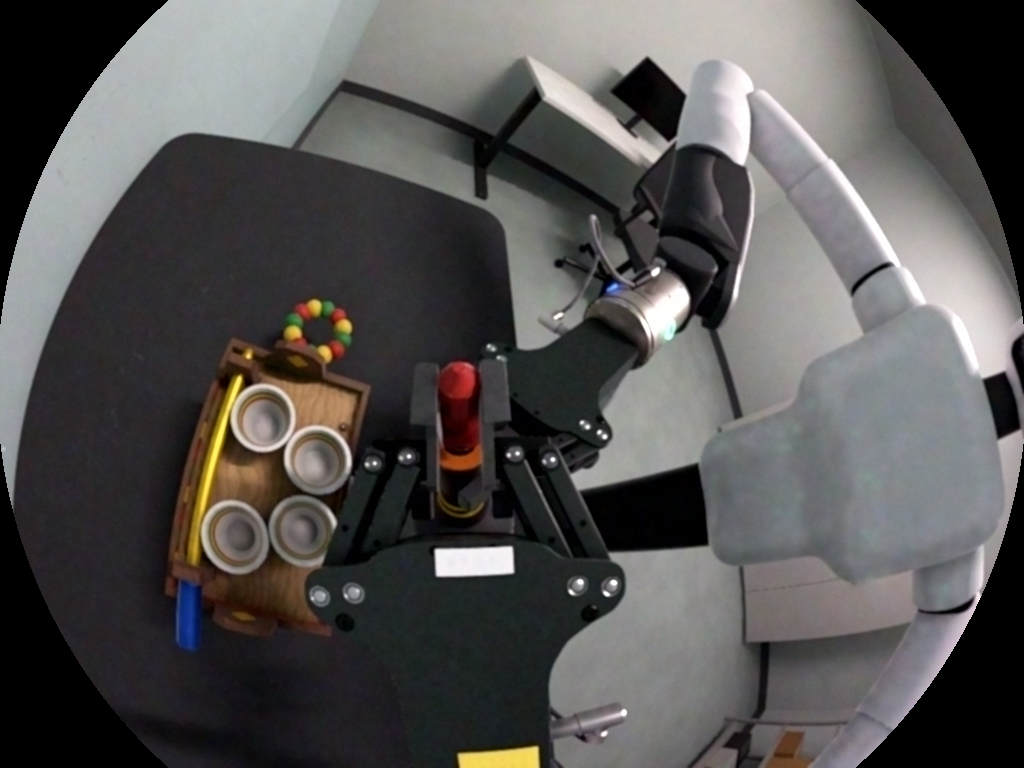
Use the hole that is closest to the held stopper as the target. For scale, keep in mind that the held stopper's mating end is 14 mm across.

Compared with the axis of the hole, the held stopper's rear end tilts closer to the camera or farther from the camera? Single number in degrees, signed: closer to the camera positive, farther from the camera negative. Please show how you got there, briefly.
Leading end at (460,437)
30 mm back along its center line: (459,396)
If it were straight, that would be at (459,388)
The difference has a component of 8.0 px closer to the camera
At about 2.32 px/mm, that's 8.0 / 2.32 = 3.4 mm
Its rear end leans asin(3.4 / 30) = 7° that way, so its leading end points farther from the camera
So: 7
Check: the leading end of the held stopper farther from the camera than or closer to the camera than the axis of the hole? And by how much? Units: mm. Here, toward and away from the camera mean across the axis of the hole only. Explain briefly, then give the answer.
Leading end at (460,437), hole at (458,440)
Gap along the axis ≈ 8.3 mm
Pushed straight in, it lands at (460,448)
Its miss has a component of 7.4 px closer to the camera
Scale that way ≈ 2.01 px/mm
Offset = 7.4 / 2.01 = 3.7 mm
So: 3.7 mm closer
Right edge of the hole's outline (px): (476,440)
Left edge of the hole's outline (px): (441,441)
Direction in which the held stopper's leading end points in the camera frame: [-0.11, 0.57, 0.81]
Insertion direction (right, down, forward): [-0.10, 0.66, 0.74]
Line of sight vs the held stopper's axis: 26 degrees
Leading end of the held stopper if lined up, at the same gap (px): (458,429)
